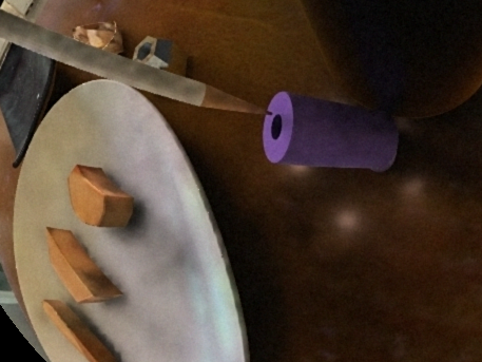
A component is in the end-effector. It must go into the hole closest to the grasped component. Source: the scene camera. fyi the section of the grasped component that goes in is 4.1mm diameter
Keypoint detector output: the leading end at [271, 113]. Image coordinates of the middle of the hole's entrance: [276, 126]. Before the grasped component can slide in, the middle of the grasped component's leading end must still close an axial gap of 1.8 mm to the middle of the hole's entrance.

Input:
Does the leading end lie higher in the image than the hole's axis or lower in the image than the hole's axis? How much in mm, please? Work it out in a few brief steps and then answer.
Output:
Leading end at [271, 113], hole at [276, 126]
Gap along the axis ≈ 1.8 mm
Pushed straight in, it lands at [277, 114]
Its miss has a component of 12.0 px toward the top of the picture
Scale that way ≈ 3.54 px/mm
Offset = 12.0 / 3.54 = 3.4 mm
Answer: 3.4 mm higher
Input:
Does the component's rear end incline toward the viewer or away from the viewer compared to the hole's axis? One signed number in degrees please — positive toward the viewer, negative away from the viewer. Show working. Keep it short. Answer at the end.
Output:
If it were straight, the component would be seen about 68° from end-on
It's seen about 61° from end-on
Its rear end leans 68 - 61 = 7° toward the viewer, so its leading end points away from the viewer
Answer: 7
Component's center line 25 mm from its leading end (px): [186, 90]
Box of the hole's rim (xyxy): [271, 114, 282, 139]
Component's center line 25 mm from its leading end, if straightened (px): [183, 96]
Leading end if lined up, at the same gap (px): [270, 126]
